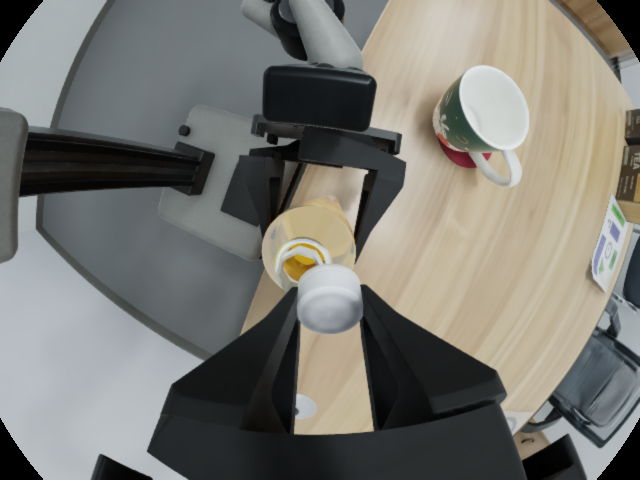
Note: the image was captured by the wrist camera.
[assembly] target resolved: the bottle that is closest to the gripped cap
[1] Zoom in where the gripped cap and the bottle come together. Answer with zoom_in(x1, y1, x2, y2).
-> zoom_in(230, 170, 430, 370)
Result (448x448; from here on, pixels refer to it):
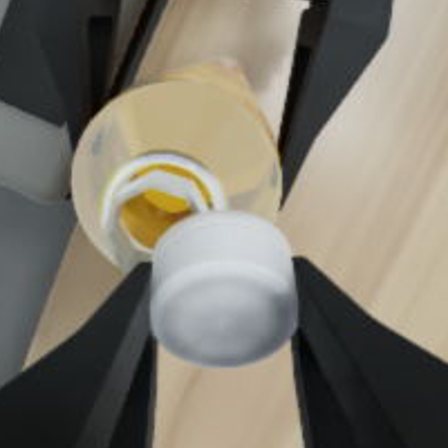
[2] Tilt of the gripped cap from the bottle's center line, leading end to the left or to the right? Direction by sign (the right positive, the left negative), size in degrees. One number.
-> -5.8
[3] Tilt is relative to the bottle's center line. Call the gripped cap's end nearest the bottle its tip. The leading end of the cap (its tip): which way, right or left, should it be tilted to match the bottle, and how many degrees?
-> Right, 5.8°
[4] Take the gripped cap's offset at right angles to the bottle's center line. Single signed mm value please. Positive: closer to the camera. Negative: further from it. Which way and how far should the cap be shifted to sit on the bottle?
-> 2.0
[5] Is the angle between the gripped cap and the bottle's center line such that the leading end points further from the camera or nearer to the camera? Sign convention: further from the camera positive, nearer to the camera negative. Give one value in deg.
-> -16.6
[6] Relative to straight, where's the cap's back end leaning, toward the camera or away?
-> It's leaning away from the camera.
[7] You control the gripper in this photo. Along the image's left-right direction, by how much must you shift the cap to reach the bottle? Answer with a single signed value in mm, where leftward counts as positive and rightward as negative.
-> +15.5 mm
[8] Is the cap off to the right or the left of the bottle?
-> It's off to the right.
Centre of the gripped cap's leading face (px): (222, 269)
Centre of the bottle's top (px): (155, 234)
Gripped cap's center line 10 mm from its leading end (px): (223, 301)
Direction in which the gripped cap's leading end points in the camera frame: [0.00, -0.48, 0.88]
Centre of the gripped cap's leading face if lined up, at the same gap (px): (151, 245)
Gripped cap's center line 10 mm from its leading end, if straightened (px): (221, 288)
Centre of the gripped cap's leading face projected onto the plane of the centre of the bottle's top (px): (222, 256)
